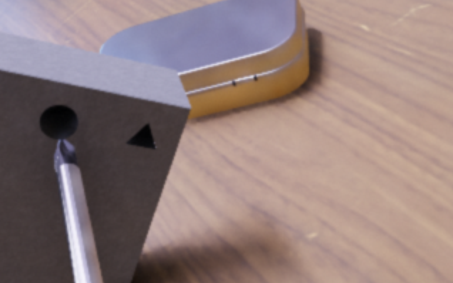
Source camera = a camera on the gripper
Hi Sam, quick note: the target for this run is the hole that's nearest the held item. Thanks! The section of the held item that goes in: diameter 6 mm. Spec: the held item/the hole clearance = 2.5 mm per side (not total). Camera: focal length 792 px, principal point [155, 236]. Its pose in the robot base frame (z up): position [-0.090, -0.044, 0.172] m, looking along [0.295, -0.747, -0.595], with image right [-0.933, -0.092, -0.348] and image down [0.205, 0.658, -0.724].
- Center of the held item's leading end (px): [62, 141]
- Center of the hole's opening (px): [58, 122]
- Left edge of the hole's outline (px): [39, 124]
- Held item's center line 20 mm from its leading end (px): [70, 187]
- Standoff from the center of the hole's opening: 18 mm
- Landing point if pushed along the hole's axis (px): [58, 109]
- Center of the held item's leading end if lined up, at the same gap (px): [62, 154]
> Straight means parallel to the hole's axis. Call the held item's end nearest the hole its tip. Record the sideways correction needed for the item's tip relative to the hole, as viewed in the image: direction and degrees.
Right, 2.3°
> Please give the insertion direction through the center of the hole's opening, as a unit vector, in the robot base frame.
[0.25, -0.97, 0.00]
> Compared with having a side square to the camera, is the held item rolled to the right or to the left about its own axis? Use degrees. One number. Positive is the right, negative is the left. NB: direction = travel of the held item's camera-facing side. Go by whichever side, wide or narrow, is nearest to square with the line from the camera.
21.5
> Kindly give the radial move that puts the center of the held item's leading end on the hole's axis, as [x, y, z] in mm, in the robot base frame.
[1.6, 0.4, -3.8]
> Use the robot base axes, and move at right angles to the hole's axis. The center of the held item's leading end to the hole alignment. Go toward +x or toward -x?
+x
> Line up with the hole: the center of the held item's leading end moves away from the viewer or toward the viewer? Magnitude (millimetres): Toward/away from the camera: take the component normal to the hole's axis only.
4 mm away
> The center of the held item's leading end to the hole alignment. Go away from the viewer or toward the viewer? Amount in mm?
4 mm away
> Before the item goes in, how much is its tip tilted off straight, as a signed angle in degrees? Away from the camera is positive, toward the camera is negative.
-5.8°
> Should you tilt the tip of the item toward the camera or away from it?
away
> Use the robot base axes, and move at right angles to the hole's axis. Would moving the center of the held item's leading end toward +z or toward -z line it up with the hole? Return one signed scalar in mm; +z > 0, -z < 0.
-4
